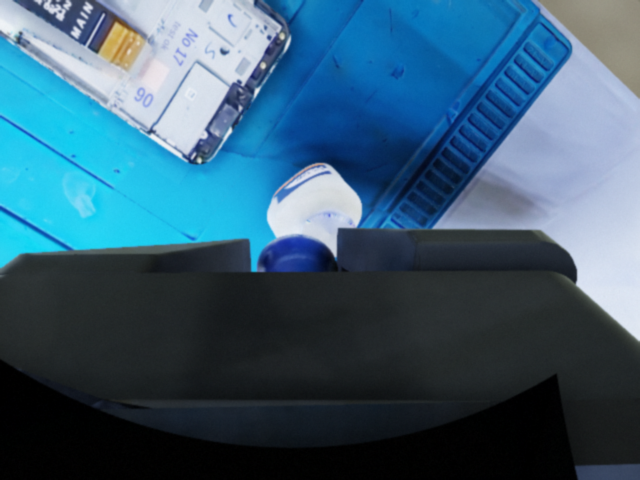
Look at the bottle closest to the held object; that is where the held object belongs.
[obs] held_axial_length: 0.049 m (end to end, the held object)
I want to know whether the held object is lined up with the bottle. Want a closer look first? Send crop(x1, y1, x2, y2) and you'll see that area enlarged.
crop(160, 130, 400, 370)
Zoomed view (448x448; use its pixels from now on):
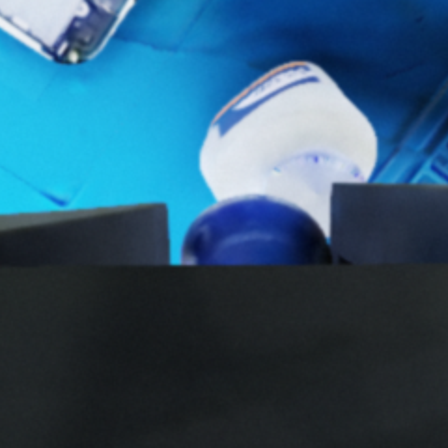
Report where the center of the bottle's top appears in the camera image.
[315, 194]
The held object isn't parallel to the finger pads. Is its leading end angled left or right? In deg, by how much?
Hard to tell from this view: somewhere between 27° left and 6° right. I'd look again from closer, or from another side.
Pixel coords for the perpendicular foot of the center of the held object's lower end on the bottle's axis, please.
[329, 230]
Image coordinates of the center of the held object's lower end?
[255, 258]
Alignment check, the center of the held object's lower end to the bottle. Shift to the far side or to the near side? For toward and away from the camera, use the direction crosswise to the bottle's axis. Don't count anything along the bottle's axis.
Near side
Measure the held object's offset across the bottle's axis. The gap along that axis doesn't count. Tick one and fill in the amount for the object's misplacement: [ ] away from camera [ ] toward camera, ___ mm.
Away from camera, 1.7 mm
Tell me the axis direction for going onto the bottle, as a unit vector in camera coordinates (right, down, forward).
[-0.08, -0.28, 0.96]
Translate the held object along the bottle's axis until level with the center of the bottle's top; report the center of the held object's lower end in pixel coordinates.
[251, 218]
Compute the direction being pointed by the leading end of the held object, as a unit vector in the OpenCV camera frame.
[-0.10, -0.28, 0.95]
